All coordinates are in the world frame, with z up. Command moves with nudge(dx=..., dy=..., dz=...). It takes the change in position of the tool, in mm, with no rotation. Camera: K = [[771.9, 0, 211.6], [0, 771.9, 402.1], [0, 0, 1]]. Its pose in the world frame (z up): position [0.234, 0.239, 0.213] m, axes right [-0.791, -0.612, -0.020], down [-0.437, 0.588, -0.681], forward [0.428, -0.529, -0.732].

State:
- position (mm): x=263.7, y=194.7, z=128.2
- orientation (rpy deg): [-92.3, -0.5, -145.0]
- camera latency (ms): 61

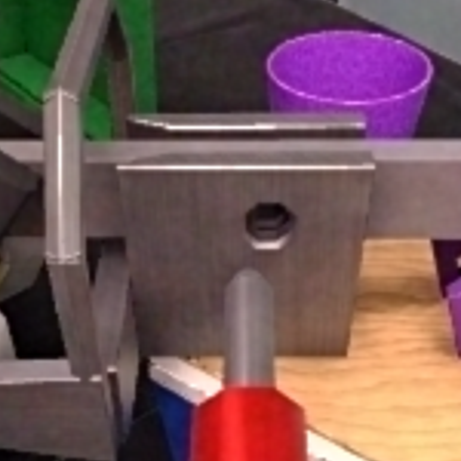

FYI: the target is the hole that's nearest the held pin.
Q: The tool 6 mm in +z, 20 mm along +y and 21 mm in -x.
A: nudge(dx=-21.0, dy=20.0, dz=6.0)

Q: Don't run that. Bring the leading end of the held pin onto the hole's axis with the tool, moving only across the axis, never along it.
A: nudge(dx=-3.5, dy=-2.6, dz=-7.2)
